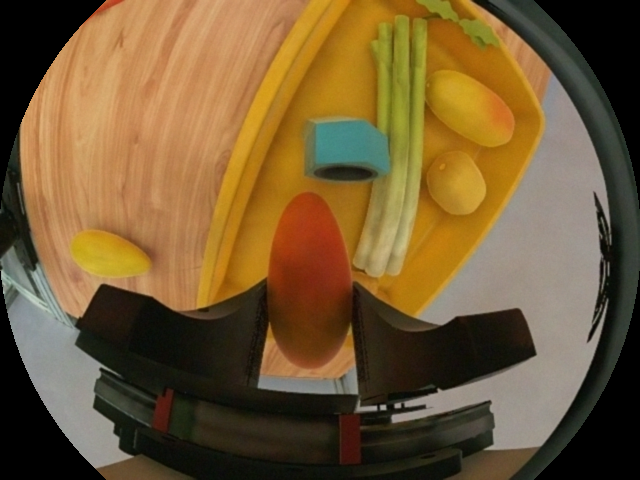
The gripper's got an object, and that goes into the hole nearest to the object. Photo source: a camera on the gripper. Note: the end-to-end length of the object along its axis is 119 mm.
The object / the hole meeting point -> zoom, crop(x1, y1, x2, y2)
crop(160, 110, 420, 370)
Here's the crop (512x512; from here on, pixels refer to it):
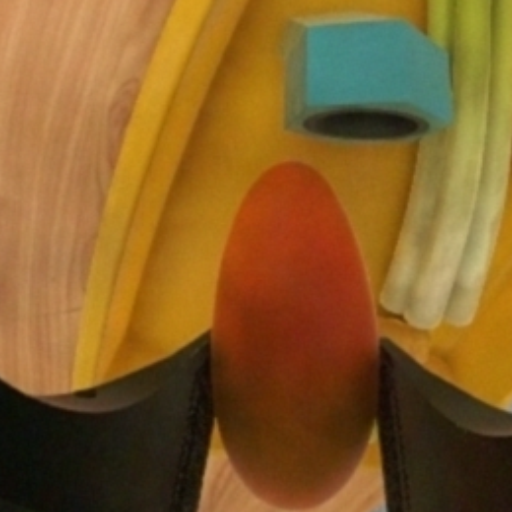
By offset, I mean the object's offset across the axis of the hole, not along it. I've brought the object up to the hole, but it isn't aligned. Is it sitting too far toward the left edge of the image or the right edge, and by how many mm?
The left edge, 25.3 mm
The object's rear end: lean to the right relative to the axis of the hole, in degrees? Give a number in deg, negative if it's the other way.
1
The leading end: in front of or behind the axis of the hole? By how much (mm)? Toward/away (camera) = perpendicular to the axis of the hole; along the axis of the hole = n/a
Hard to tell from this view: somewhere between 10.0 mm in front and 1.0 mm behind. I'd look again from closer, or from another side.
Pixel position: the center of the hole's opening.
x=366, y=126
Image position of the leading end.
x=291, y=161
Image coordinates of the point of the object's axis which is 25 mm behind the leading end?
x=291, y=237
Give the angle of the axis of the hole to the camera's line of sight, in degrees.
75
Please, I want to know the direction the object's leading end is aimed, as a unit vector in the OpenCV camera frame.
[-0.01, -1.00, 0.03]
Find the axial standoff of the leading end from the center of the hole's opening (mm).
13.2
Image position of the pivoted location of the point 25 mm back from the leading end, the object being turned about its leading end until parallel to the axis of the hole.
x=290, y=237
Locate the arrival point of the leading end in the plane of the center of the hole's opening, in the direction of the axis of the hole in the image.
x=291, y=123
